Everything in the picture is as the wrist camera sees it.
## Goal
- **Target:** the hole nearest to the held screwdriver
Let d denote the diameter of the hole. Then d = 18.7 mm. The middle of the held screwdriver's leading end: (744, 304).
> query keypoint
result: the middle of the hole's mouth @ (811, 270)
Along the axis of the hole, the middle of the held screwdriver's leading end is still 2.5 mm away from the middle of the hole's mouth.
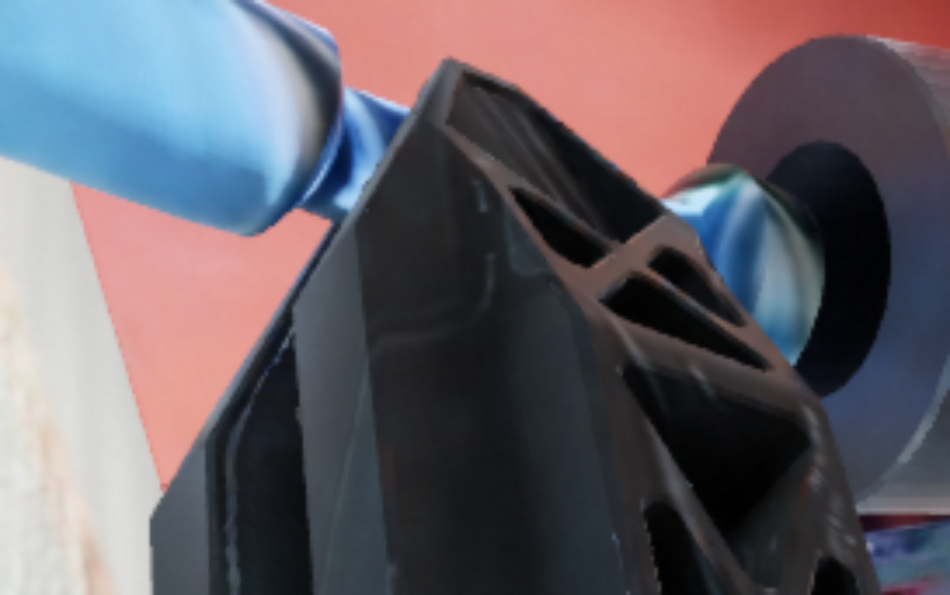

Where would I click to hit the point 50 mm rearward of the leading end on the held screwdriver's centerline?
(116, 59)
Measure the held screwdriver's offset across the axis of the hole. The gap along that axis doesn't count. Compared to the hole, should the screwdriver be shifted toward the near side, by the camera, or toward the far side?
Toward the near side, 4 mm.
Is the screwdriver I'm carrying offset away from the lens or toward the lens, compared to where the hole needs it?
It's offset away from the lens.
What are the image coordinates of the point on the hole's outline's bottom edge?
(801, 401)
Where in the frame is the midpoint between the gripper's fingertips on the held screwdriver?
(423, 150)
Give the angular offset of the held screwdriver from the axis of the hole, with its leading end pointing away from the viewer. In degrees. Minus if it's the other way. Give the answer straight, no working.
3
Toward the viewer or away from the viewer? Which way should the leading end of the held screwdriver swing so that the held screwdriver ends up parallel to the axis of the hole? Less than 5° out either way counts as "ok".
ok
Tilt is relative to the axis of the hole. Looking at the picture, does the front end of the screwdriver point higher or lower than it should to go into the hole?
lower
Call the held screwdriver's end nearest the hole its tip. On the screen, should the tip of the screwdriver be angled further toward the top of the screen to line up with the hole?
Yes
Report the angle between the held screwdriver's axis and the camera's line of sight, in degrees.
54°
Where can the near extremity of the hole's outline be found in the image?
(891, 274)
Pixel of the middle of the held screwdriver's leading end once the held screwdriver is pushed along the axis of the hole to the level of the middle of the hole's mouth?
(773, 305)
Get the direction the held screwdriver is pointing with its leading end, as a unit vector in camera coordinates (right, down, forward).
[0.74, 0.33, 0.58]
